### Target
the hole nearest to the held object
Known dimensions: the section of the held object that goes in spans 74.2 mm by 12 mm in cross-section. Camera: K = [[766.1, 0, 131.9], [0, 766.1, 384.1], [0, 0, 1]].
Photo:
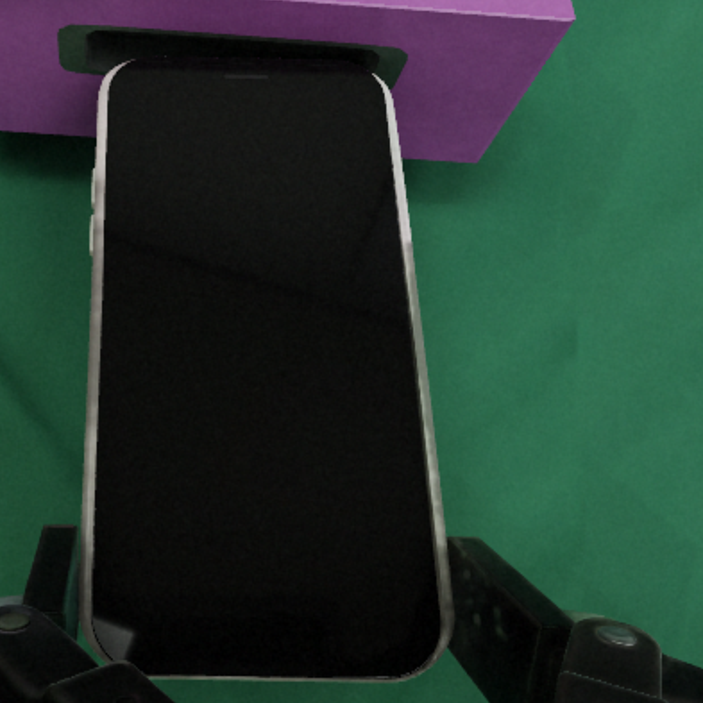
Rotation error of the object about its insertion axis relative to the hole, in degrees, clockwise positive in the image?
-2
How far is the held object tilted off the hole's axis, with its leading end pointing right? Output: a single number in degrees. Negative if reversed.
-1
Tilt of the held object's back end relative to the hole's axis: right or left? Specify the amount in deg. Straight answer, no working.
Right, 1 degree
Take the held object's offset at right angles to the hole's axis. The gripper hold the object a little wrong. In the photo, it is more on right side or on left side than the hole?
Right side
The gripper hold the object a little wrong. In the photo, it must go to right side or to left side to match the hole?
Left side
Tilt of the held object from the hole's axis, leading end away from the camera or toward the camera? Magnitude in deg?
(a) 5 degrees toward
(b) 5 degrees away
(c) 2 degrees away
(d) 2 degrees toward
a
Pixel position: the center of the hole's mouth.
[230, 61]
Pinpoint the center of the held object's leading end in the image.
[242, 69]
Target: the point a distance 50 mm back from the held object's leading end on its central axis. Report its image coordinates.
[247, 237]
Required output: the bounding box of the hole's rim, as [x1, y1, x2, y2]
[84, 30, 379, 89]
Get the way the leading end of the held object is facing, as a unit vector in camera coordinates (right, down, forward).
[0.02, -0.94, 0.33]
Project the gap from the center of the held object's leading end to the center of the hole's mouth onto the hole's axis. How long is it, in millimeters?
3.0 mm
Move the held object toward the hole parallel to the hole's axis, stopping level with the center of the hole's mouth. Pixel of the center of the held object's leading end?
[242, 61]
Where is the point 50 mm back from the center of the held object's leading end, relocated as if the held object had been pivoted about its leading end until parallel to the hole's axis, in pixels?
[245, 227]
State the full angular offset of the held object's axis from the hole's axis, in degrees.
5 degrees
